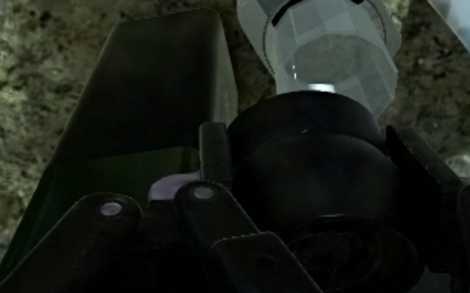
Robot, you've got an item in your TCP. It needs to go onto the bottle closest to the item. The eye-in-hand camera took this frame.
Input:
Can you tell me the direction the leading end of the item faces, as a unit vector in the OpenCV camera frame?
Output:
[-0.01, -0.59, 0.81]
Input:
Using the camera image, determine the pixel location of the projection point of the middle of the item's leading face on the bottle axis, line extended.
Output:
(354, 141)
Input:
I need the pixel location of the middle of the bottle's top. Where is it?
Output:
(336, 83)
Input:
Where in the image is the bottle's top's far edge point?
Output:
(347, 132)
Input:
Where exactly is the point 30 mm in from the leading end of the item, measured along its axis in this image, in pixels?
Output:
(318, 240)
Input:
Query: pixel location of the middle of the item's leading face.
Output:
(299, 147)
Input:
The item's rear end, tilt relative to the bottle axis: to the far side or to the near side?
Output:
far side
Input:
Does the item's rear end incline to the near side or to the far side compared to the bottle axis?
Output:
far side
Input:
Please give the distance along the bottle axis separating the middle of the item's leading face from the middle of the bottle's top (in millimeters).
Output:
33 mm
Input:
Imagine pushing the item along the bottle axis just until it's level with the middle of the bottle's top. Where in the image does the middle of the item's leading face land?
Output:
(289, 89)
